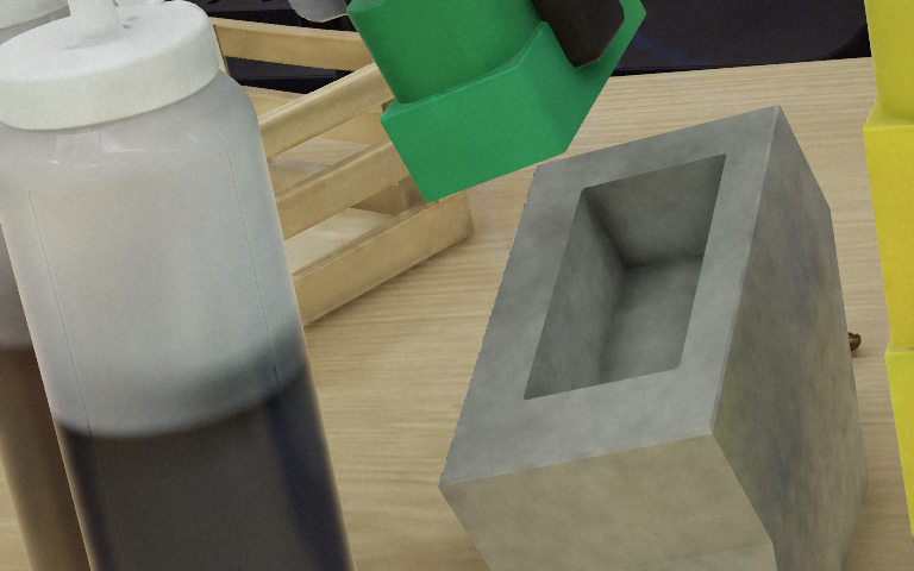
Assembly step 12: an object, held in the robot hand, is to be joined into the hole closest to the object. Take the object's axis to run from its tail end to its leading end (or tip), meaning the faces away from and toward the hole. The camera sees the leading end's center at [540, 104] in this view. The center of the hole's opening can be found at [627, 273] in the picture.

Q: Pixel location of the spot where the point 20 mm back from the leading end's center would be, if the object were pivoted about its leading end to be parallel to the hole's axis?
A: [496, 24]
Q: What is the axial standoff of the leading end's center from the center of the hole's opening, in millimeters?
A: 34.5 mm
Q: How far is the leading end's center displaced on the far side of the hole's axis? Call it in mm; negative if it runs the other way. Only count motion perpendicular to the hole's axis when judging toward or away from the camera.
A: 15.0
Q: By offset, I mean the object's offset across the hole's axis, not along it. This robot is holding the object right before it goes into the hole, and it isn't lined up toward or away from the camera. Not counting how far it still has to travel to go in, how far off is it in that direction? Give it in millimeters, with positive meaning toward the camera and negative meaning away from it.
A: -15.0 mm
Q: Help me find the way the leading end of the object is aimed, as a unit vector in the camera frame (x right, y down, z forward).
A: [0.47, 0.82, 0.32]
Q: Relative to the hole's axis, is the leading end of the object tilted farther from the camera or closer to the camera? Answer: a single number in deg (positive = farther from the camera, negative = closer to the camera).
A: -13
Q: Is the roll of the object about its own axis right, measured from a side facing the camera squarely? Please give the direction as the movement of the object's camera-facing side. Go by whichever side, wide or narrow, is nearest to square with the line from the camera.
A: No
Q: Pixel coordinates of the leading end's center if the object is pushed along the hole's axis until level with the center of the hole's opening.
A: [611, 234]
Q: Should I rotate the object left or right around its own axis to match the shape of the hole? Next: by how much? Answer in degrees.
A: 0 degrees
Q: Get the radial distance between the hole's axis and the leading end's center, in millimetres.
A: 15.0 mm
